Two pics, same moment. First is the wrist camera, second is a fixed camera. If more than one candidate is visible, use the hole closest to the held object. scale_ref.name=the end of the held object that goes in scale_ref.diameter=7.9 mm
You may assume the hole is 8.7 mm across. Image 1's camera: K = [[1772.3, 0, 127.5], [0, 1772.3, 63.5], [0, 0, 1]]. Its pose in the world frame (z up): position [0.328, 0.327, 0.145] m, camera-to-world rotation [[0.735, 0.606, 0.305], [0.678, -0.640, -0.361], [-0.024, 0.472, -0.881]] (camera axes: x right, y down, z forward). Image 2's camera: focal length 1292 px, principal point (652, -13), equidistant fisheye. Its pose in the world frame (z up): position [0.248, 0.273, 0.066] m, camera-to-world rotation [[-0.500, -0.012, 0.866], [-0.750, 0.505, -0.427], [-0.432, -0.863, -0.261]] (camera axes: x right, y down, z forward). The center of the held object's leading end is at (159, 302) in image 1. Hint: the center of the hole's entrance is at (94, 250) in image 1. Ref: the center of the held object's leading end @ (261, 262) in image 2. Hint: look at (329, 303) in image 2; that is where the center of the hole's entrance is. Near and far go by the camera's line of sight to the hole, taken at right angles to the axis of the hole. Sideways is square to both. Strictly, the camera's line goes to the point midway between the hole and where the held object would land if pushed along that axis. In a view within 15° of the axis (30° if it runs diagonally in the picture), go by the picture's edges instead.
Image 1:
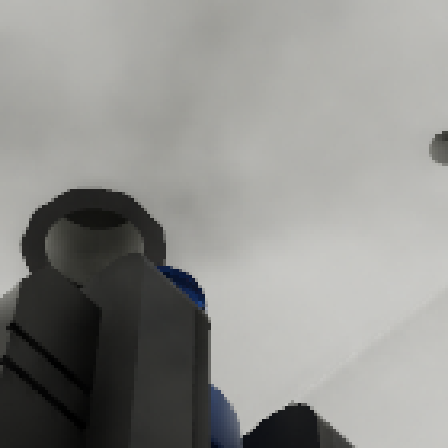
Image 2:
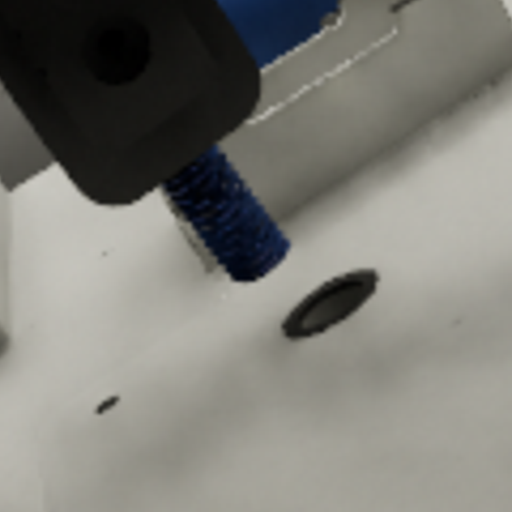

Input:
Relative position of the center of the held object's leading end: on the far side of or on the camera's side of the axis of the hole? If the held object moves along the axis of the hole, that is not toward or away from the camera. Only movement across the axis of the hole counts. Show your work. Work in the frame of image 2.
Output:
Image 2: leading end at (261, 262), hole at (329, 303)
Image 1: leading end at (159, 302), hole at (94, 250)
Let g be the gap along the axis, d the offset away from image 2's camera, and s the offset to the right in image 2
s ≈ -4.0 mm
In image 2 it looks 7.9 mm out along the axis: 0.94 g + 0.35 d + 0.01 s = 7.9
In image 1 it looks 5.8 mm across the axis (right is positive): 0.72 d - 0.69 s = 5.8
Solving: g = 6.9 mm, d = 4.2 mm
=> far side
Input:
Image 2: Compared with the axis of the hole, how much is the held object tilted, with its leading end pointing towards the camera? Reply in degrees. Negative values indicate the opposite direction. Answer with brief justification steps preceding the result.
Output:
If it were straight, the held object would be seen about 73° from end-on
It's seen about 68° from end-on
Its tail end leans 73 - 68 = 5° towards the camera, so its leading end points away from the camera
=> -5
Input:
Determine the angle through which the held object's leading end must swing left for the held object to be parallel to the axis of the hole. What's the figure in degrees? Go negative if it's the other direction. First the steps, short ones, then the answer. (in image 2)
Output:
Leading end at (261, 262)
10 mm back along its center line: (210, 194)
If it were straight, that would be at (215, 188)
The difference has a component of 7.0 px left
At about 8.95 px/mm, that's 7.0 / 8.95 = 0.8 mm
Its tail end leans asin(0.8 / 10) = 5° that way, so its leading end points right
=> 5
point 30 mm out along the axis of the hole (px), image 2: (187, 73)
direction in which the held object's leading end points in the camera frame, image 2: [0.45, 0.81, 0.37]
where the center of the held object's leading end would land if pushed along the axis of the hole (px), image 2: (293, 311)
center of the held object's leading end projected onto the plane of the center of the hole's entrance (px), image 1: (159, 256)
